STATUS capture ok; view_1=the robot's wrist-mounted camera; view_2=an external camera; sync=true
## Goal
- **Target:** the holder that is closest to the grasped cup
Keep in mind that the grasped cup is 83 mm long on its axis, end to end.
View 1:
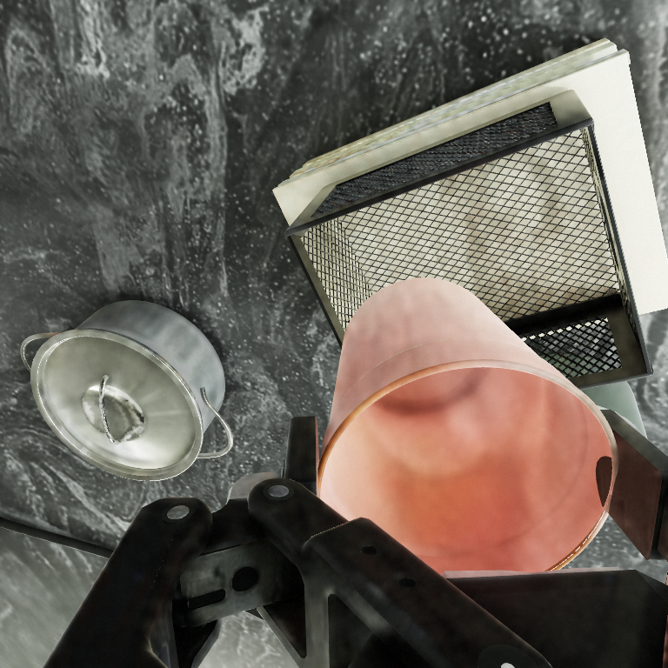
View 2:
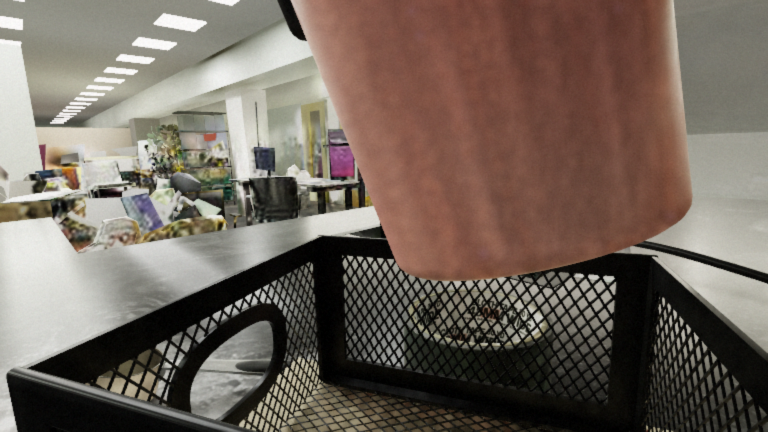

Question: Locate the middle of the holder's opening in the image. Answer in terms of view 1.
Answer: [465, 302]
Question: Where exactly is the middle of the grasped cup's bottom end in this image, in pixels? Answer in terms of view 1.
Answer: [418, 347]
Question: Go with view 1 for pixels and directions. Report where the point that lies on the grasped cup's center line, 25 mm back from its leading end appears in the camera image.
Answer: [429, 380]
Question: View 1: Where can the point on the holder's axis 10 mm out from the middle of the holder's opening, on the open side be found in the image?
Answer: [464, 315]
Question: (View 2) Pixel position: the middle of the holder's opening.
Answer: [430, 296]
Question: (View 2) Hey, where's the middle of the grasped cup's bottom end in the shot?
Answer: [527, 238]
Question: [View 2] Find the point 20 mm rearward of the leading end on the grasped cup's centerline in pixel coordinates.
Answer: [503, 147]
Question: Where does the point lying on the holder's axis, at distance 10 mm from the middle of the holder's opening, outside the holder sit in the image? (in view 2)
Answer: [430, 252]
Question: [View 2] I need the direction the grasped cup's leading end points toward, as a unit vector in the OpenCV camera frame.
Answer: [0.28, 0.96, 0.06]
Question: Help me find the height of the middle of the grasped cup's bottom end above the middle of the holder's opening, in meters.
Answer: 0.0129
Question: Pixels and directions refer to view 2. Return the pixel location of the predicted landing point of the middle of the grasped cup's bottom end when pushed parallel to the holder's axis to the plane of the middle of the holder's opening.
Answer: [525, 295]
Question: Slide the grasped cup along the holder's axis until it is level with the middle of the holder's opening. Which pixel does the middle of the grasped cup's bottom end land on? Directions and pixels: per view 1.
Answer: [422, 330]
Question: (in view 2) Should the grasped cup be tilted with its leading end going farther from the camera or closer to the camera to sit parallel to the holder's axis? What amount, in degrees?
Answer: 2.6° farther
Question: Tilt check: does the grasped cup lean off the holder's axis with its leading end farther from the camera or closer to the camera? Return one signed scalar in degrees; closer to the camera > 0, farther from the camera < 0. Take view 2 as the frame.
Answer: 2.6
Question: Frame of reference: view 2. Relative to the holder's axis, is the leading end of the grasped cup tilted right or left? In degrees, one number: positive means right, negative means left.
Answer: 15.9
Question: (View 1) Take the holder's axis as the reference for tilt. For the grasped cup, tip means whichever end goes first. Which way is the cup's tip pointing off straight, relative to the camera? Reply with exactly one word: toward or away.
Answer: away
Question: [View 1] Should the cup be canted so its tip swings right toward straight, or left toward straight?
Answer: Right
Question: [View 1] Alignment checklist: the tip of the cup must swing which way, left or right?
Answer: right
